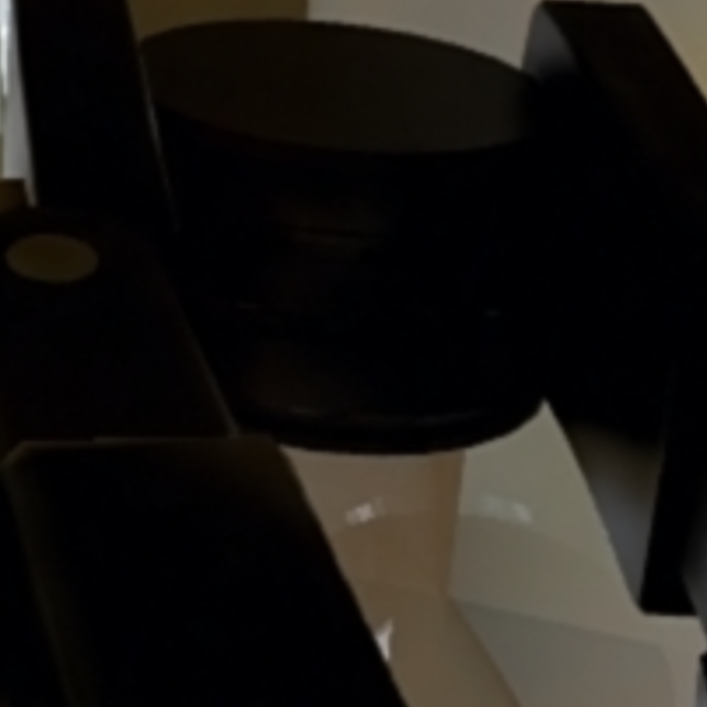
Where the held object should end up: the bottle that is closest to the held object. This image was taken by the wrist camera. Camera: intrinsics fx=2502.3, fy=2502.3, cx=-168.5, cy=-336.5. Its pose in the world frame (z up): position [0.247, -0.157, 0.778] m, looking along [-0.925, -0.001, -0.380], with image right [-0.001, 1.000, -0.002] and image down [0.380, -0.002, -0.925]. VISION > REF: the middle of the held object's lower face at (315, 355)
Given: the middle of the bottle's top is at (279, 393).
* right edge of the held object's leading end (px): (548, 385)
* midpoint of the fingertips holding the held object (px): (314, 125)
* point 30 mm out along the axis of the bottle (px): (310, 9)
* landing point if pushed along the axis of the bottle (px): (308, 425)
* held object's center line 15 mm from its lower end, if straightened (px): (331, 162)
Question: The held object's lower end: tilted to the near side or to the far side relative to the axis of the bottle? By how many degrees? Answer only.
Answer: near side, 14 deg
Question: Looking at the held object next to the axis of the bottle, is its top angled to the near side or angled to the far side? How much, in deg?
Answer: far side, 14 deg
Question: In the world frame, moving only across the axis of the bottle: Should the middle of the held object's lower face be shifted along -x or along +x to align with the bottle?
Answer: -x
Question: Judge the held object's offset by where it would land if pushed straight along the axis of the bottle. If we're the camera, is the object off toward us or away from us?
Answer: toward us
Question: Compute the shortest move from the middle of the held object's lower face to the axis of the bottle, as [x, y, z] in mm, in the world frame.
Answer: [-3.3, -1.4, 0.0]
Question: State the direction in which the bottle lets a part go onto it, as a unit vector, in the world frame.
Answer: [0.00, 0.00, -1.00]
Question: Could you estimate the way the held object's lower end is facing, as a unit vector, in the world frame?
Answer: [0.24, -0.04, -0.97]
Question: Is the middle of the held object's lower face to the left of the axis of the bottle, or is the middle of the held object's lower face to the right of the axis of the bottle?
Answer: right
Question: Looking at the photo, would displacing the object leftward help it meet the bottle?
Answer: Yes
